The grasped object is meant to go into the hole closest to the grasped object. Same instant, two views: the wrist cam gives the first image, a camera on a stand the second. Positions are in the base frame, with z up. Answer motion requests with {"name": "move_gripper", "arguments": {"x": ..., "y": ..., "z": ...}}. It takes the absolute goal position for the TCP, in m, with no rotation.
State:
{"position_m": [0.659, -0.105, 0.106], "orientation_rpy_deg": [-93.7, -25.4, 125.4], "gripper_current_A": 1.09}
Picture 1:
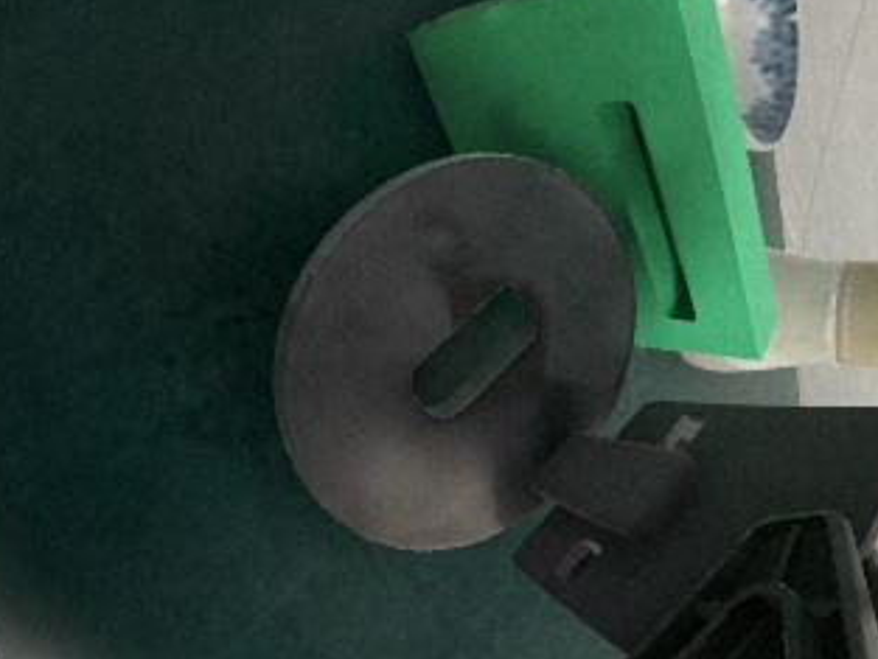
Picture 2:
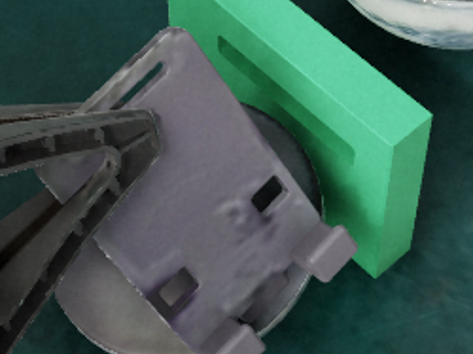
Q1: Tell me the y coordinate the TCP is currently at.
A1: -0.105

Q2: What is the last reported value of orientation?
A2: [-93.7, -25.4, 125.4]
